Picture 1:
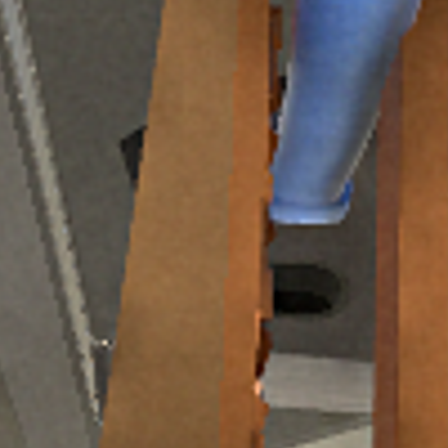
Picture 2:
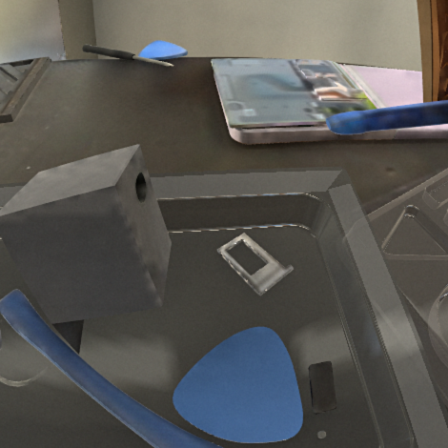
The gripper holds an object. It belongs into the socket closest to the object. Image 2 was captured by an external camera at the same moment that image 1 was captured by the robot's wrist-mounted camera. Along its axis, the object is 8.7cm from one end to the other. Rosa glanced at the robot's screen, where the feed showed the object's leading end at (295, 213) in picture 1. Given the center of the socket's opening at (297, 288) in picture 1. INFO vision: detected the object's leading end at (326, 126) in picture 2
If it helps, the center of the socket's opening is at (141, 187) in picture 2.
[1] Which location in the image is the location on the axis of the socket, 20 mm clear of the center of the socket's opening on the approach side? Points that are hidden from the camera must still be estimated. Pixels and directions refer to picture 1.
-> (308, 238)

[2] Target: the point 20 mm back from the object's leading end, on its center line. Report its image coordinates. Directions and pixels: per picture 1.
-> (314, 133)

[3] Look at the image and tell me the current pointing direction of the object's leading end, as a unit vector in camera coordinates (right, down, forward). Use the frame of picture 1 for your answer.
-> [-0.04, 0.30, 0.95]

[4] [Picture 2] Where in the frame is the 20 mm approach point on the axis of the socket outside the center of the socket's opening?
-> (229, 167)

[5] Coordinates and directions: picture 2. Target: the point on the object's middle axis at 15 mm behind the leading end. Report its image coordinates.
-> (387, 117)

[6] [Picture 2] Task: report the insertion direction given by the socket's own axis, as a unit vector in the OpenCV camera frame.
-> [-0.97, 0.21, -0.08]

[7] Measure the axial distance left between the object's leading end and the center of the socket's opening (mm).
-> 42.6

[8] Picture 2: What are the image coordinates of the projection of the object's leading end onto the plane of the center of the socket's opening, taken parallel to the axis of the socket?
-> (137, 166)

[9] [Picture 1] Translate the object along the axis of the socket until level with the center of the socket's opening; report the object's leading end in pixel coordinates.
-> (274, 326)

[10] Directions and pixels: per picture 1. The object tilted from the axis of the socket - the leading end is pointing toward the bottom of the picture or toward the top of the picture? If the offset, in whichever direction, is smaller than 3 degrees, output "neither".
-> neither

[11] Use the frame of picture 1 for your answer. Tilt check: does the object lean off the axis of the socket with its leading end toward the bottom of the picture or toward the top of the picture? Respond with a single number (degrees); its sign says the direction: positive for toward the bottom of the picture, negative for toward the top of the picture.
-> +1.0

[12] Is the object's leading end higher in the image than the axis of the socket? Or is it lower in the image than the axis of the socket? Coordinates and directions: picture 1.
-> Lower

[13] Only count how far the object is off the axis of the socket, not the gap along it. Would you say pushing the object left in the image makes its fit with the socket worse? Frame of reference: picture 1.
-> Yes

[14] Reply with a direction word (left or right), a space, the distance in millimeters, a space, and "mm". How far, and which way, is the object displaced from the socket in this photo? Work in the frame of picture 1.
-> left 2.4 mm

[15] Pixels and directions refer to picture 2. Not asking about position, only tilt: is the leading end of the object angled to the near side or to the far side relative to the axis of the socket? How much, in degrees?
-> 0.6 degrees to the far side

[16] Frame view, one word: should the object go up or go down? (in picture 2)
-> down

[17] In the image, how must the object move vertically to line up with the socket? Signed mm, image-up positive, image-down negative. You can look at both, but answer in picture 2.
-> -4.7 mm
